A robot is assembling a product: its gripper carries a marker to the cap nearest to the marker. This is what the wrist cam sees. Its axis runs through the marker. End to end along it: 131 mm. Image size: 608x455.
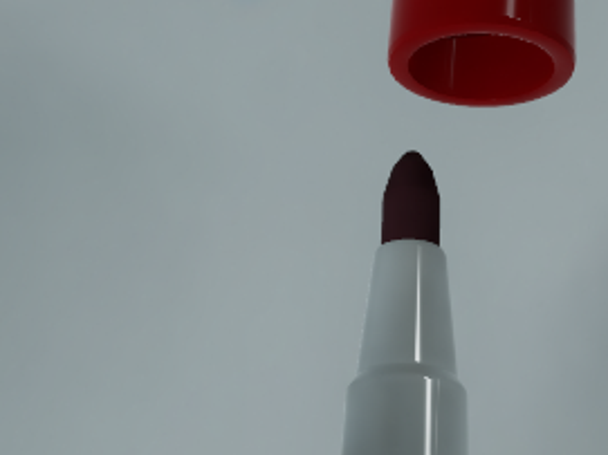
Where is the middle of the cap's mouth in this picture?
(481,69)

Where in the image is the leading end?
(412,153)

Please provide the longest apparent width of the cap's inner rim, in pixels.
141 px

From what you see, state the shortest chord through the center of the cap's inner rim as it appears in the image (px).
63 px

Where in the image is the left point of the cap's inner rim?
(409,67)

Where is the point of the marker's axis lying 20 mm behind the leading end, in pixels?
(406,393)

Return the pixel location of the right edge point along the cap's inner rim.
(552,72)

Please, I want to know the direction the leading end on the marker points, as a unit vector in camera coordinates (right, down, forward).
[0.02, -0.96, 0.28]

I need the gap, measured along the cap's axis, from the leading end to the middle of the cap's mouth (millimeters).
3.5 mm

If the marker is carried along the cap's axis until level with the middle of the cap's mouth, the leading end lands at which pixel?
(414,112)

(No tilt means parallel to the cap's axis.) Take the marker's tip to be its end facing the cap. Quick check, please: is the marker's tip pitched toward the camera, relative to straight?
No

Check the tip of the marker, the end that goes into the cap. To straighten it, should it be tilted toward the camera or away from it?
Toward the camera

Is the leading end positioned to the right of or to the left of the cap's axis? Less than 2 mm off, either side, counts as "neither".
Left

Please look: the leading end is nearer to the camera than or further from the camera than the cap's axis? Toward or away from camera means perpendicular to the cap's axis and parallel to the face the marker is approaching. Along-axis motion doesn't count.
Further

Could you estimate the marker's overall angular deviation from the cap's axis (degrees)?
6°
